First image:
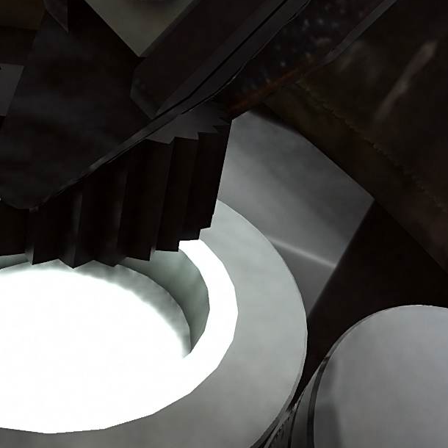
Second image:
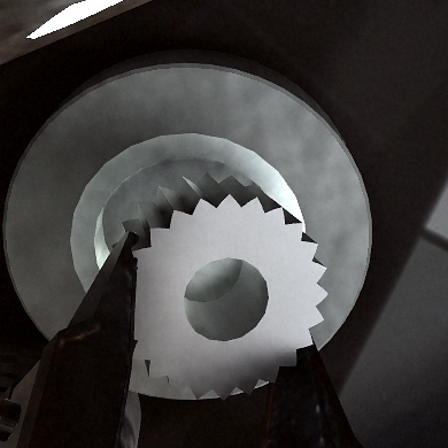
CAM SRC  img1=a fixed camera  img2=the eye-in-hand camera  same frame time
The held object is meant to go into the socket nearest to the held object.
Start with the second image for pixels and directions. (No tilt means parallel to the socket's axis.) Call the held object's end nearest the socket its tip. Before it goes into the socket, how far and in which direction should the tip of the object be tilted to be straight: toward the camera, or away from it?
9° toward the camera
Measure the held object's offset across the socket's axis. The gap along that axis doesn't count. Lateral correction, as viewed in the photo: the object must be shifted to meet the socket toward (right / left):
Left
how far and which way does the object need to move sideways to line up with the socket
4 mm left
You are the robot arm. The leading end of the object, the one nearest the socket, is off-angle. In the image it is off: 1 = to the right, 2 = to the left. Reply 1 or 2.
2
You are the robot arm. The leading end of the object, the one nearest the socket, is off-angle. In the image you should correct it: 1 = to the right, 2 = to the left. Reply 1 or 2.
1
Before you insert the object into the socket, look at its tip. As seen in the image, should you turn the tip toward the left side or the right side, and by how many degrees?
The right side, 11 degrees
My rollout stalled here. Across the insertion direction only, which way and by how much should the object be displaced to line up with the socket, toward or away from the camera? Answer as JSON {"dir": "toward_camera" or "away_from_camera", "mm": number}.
{"dir": "away_from_camera", "mm": 4}
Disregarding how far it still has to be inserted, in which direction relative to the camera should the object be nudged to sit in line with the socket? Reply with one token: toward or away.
away
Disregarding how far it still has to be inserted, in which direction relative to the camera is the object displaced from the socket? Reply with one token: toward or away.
toward
